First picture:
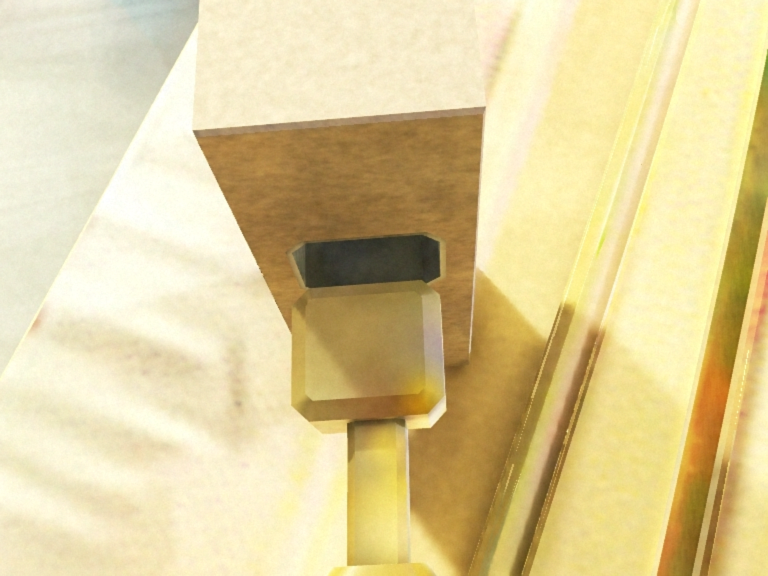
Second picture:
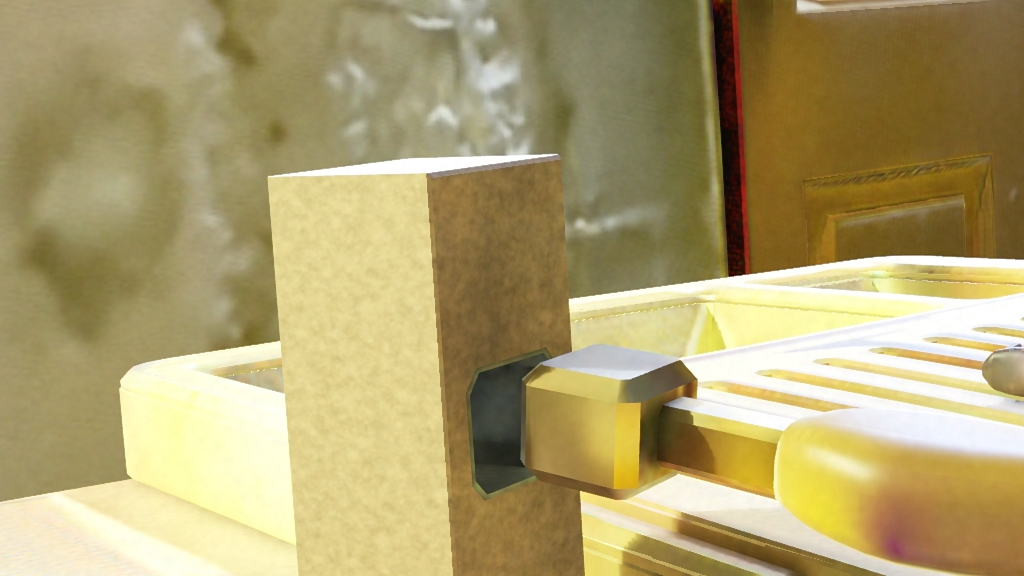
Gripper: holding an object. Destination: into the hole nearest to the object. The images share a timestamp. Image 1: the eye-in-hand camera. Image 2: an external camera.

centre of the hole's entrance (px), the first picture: (369, 265)
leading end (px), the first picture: (369, 296)
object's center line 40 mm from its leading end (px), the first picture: (379, 523)
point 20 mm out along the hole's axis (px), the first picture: (373, 365)
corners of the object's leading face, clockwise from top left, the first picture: (298, 286), (430, 276), (433, 305), (314, 313)
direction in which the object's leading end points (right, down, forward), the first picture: [-0.05, -0.95, 0.31]
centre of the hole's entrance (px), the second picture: (515, 422)
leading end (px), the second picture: (552, 407)
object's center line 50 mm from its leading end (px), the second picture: (817, 457)
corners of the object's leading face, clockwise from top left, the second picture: (516, 371), (587, 347), (585, 440), (515, 470)
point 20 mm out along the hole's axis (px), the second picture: (613, 429)
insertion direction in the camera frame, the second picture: [-0.83, -0.02, 0.55]
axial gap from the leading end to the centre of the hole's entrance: 7.8 mm
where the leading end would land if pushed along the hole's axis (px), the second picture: (514, 405)
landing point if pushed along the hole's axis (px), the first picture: (367, 258)

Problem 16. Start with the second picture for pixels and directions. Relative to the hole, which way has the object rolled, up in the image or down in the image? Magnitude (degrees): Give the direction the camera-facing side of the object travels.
down, 1°

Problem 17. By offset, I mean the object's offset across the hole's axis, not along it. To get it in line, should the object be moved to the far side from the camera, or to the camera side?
To the far side from the camera, 0.7 mm.

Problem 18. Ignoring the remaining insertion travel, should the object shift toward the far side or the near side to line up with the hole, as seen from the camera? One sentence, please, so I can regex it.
It should shift toward the far side.

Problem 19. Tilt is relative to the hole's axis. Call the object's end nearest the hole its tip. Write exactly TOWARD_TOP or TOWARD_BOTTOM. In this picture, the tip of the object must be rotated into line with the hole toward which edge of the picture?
TOWARD_BOTTOM

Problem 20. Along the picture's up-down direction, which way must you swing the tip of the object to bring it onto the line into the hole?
Downward

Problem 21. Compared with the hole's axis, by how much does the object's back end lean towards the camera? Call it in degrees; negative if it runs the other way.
-1

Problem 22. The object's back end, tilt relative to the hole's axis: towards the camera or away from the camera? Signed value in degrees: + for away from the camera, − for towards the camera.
1

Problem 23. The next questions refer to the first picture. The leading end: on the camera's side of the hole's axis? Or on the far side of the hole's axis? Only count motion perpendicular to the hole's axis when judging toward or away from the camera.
camera's side

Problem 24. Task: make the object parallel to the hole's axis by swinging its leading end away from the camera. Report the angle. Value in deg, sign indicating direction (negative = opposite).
6
